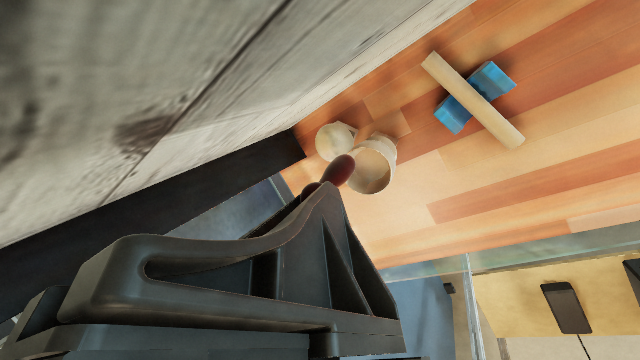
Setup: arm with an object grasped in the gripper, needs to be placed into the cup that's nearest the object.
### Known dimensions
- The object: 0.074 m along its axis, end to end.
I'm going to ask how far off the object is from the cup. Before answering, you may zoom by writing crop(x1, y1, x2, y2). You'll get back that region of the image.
crop(270, 40, 430, 200)
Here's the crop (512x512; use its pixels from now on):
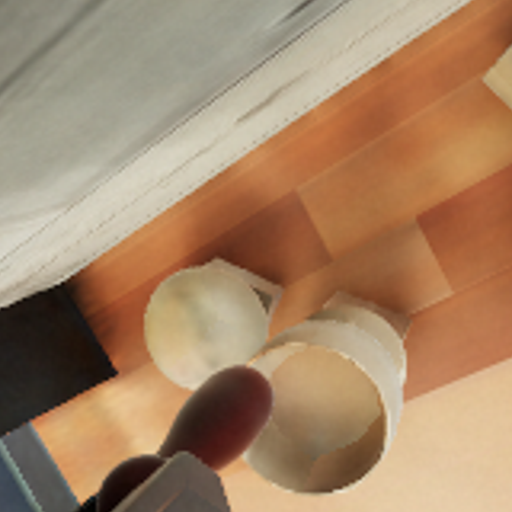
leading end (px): (242, 396)
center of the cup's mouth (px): (304, 422)
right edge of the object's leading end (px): (275, 400)
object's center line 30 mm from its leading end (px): (204, 438)
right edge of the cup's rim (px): (385, 435)
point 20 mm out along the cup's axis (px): (286, 450)
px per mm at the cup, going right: 3.5
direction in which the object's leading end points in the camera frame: [0.37, -0.37, 0.85]
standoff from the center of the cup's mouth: 24.6 mm
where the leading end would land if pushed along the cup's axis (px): (269, 367)
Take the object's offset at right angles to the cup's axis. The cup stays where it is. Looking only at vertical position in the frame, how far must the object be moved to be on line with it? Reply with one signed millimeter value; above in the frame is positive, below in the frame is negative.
-15.1 mm
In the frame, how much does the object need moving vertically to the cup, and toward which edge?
15.1 mm, toward the bottom edge
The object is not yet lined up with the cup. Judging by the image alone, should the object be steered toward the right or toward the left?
Toward the right
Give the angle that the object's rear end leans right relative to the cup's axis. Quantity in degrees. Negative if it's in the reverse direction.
1
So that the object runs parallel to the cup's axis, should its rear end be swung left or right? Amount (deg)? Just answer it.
left, 1°
